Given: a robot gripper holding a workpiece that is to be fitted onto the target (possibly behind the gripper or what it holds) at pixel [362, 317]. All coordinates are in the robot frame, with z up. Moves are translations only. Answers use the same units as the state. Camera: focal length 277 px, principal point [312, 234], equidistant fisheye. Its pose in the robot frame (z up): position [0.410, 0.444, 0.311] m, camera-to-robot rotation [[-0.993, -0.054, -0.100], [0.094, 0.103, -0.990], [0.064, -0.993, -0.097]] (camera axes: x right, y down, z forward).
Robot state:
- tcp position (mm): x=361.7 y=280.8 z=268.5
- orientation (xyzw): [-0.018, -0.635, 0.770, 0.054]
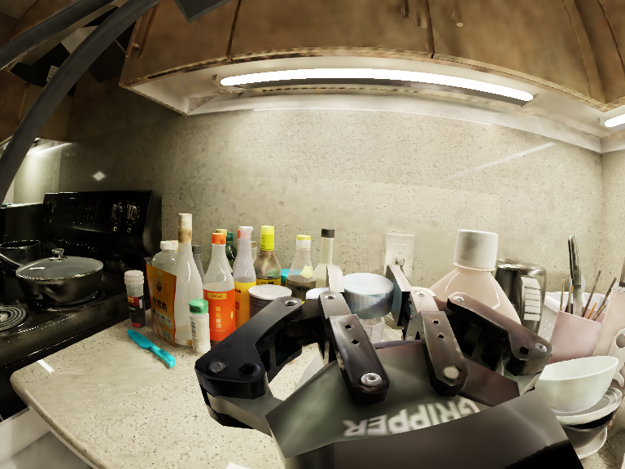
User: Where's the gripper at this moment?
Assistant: x=361.7 y=280.8 z=268.5
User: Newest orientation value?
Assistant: [-0.018, -0.635, 0.770, 0.054]
